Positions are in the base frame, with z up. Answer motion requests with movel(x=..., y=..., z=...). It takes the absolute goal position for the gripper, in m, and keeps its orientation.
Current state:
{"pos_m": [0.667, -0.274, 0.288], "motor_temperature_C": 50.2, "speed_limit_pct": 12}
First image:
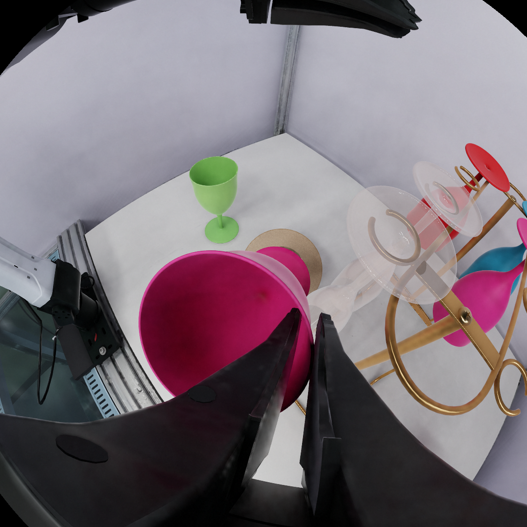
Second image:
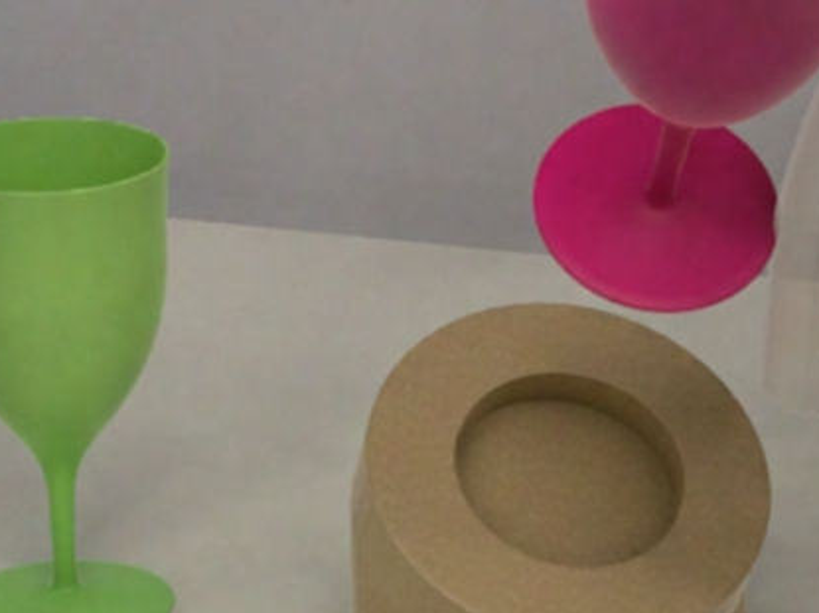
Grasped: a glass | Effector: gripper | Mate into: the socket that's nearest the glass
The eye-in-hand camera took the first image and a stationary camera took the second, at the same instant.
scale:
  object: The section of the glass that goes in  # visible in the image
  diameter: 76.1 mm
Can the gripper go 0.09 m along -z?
movel(x=0.667, y=-0.274, z=0.198)
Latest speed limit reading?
12%
